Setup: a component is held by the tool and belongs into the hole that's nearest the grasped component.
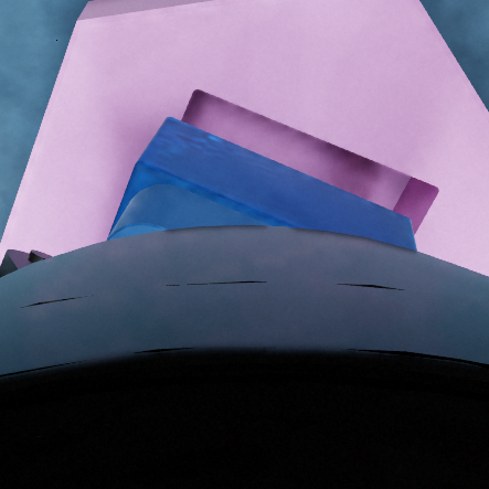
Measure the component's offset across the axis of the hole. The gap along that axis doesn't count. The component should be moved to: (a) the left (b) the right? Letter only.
b
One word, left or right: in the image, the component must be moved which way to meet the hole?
right
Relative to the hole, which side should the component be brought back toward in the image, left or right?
Right
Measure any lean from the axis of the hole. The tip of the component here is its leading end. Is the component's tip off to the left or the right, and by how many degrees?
The right, 9.9°
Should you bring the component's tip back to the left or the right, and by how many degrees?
The left, 9.9°
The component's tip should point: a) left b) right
a
